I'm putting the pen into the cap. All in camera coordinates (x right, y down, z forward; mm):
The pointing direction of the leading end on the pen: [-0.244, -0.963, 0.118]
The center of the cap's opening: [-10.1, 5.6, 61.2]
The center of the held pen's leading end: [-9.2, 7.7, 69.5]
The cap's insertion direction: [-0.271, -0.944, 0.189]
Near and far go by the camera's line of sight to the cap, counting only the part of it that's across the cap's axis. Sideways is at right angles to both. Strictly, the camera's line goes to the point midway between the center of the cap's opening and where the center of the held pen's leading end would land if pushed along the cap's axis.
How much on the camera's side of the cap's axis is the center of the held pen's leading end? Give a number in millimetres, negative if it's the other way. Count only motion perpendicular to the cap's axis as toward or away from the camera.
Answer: -8.4
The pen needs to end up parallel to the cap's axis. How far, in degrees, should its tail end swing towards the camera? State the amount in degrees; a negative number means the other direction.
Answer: +4
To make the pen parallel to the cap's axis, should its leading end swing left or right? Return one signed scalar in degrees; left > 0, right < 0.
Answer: +1
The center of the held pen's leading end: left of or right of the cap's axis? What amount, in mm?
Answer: 1.8 mm right
